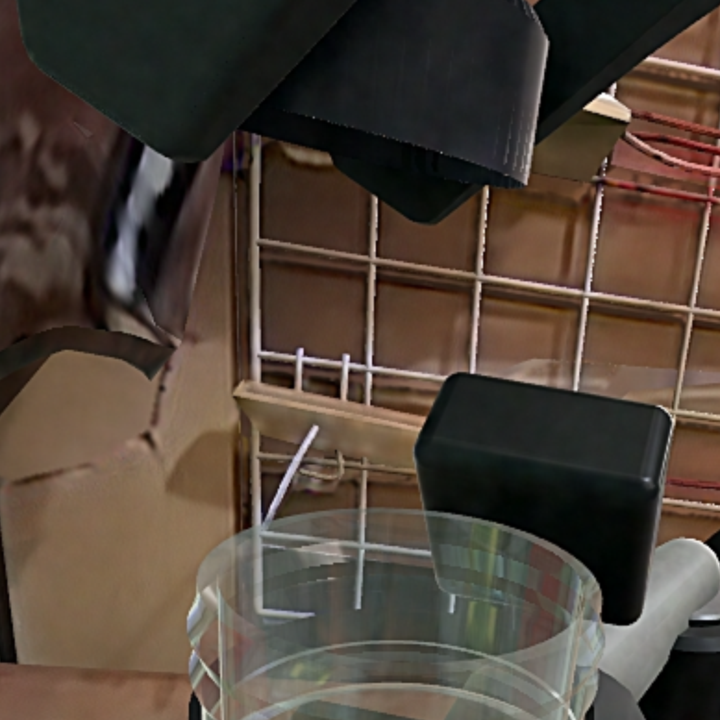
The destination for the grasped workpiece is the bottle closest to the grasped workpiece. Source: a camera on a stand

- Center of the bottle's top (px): (411, 573)
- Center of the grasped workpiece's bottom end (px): (325, 139)
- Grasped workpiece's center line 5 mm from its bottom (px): (330, 81)
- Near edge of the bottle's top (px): (420, 672)
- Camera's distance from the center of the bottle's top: 8.4 cm
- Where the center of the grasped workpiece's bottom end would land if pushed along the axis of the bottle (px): (317, 500)
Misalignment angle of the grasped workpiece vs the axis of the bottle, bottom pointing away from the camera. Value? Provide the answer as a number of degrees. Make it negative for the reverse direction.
-2
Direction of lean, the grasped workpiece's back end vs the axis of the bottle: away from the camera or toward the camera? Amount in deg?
Away, 2°
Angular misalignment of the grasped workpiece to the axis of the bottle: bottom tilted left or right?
Left
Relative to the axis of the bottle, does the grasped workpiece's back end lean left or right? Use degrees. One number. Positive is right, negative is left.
+4
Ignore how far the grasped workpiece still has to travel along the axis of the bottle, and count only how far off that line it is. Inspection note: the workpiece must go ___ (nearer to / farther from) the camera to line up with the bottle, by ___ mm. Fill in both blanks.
Nearer to, 19 mm
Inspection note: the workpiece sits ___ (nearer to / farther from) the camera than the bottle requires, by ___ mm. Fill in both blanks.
Farther from, 19 mm
